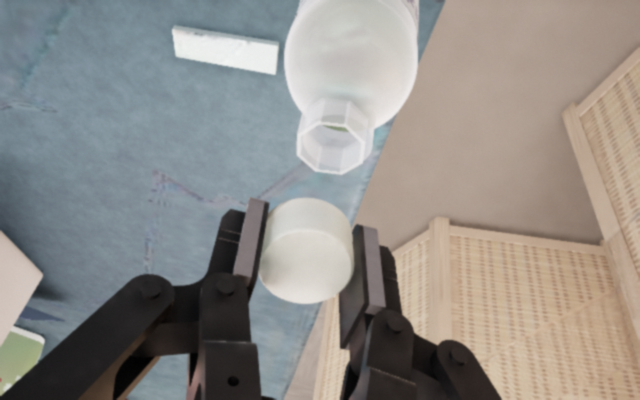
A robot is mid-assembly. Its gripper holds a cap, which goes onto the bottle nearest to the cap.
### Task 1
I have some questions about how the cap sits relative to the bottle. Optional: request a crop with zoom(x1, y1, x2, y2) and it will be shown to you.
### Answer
zoom(160, 60, 450, 350)
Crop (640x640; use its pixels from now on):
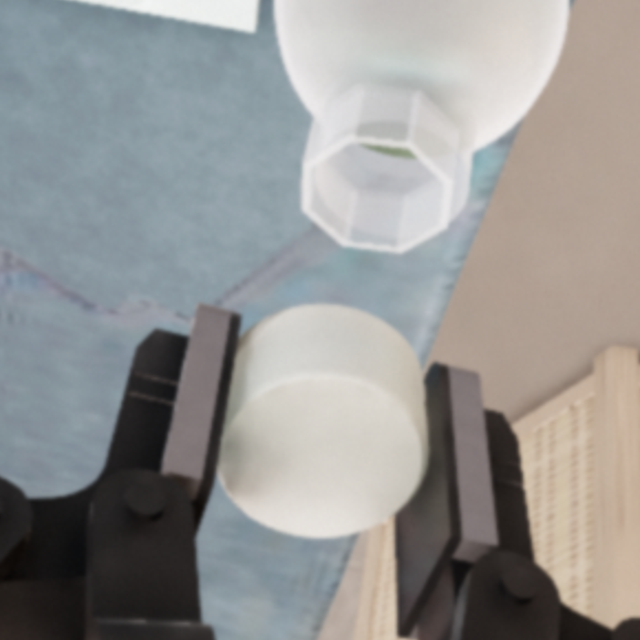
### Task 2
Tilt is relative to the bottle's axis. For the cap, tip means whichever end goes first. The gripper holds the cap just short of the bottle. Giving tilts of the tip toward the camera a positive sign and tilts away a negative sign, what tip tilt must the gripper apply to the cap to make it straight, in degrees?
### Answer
+17°
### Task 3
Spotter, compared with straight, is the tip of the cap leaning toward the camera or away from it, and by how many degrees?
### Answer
Away from the camera, 17°
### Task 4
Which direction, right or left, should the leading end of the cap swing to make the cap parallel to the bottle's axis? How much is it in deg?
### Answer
6° right
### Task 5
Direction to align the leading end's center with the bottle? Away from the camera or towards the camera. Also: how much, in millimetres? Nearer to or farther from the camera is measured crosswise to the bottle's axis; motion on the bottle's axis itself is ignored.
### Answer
13 mm towards
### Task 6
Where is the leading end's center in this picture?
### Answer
(321, 392)
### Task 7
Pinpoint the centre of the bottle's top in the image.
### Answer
(376, 196)
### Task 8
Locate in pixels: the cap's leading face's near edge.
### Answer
(333, 304)
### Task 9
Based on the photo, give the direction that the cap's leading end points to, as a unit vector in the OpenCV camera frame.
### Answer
[-0.02, -0.52, 0.85]
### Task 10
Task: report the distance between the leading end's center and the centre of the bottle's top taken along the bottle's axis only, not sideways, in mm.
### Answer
31
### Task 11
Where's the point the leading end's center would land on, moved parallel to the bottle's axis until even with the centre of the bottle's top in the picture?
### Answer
(348, 250)
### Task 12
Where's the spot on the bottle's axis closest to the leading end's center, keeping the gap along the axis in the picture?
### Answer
(351, 340)
